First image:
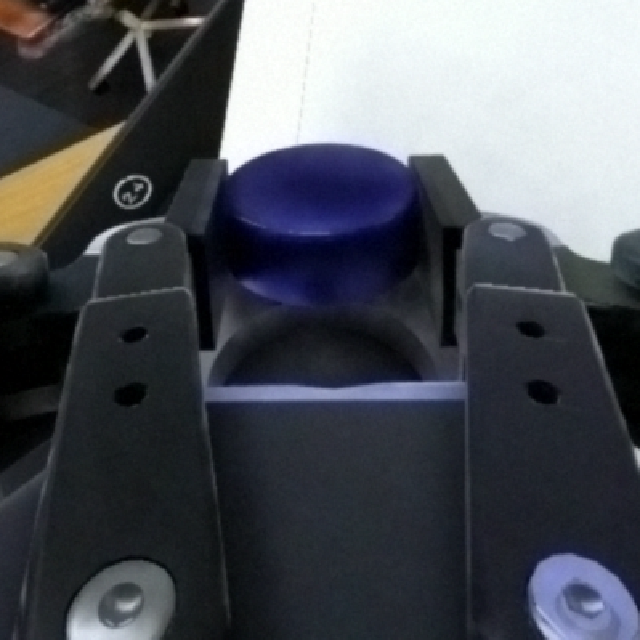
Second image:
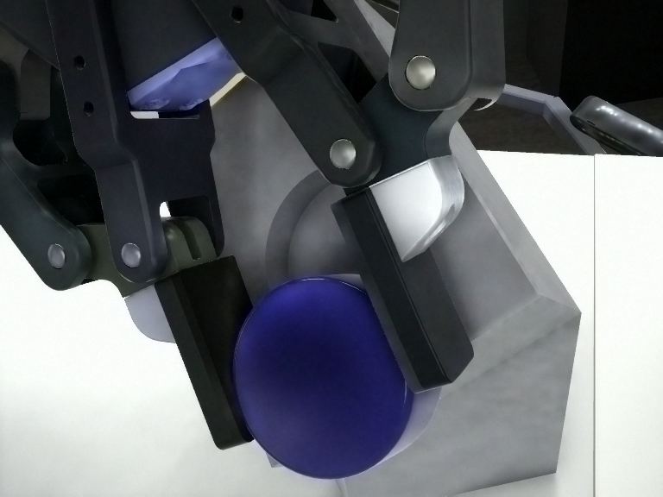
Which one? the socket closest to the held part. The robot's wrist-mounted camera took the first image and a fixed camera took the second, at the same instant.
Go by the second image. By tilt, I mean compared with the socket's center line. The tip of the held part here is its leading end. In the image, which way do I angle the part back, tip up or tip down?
Tip down
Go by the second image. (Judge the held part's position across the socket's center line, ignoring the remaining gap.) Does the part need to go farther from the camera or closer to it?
Farther from the camera, by 13.6 mm.
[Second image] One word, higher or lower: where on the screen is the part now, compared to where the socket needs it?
lower
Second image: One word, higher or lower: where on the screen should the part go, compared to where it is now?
higher
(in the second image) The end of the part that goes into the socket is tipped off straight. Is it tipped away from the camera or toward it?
away
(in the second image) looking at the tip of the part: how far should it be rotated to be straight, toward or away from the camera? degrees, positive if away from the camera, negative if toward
-6°
